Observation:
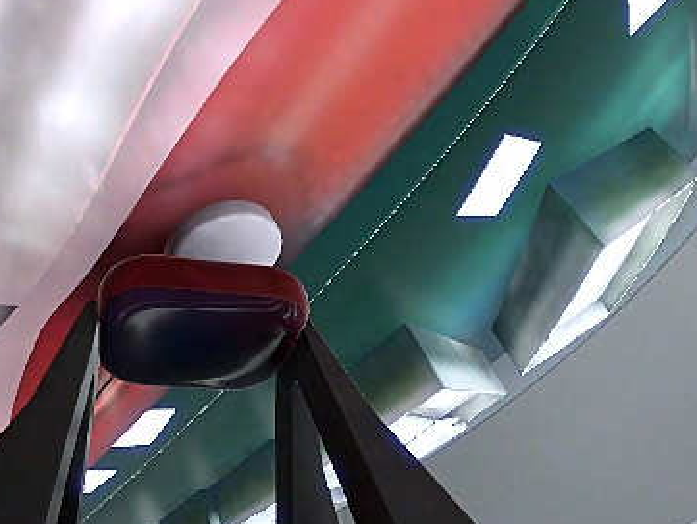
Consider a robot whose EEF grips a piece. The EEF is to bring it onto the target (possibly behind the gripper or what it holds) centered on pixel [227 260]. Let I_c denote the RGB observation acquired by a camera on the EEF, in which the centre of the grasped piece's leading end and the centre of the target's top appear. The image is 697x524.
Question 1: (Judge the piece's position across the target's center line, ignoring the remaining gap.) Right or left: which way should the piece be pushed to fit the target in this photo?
It should be pushed to the right.
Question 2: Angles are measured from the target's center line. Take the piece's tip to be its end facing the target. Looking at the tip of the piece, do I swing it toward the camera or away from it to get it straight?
Toward
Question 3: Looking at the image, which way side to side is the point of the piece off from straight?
Right
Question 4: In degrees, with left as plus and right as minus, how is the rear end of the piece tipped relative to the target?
+14.4°
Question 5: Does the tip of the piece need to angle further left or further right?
Further left
